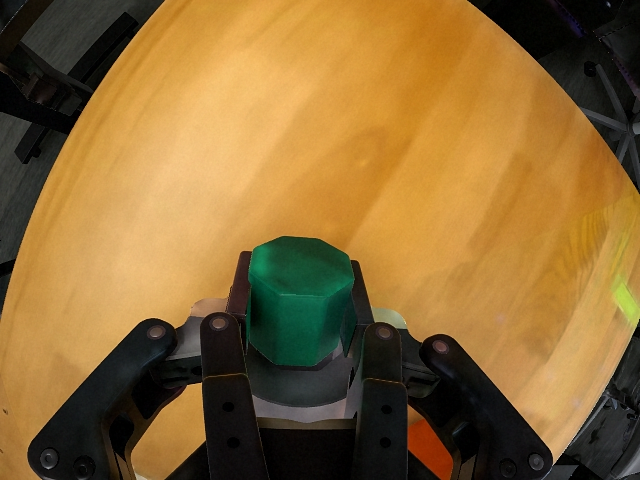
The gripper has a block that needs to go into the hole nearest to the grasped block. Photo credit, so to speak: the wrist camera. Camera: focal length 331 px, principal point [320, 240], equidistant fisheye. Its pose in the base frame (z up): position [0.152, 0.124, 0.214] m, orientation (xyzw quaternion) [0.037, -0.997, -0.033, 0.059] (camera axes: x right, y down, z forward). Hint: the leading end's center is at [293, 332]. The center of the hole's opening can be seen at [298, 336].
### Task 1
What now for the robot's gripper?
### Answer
Move the block 2 mm to the right and 2 mm further from the camera. Then guide it straight in.
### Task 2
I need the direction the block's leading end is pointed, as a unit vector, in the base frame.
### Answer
[0.01, 0.89, -0.46]
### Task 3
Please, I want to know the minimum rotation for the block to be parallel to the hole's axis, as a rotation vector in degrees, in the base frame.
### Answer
[1, 0, 0]
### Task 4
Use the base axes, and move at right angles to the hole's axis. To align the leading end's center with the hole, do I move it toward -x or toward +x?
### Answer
-x
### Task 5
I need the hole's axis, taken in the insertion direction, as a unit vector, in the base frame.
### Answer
[0.00, 0.90, -0.44]
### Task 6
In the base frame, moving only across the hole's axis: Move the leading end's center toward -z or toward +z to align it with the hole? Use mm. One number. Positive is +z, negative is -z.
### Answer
-1
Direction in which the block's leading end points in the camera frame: [-0.13, 0.85, 0.50]
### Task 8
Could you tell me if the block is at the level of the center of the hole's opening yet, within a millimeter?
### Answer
No
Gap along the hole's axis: 4 mm
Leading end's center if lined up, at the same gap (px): [299, 330]
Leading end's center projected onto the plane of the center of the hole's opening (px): [293, 338]
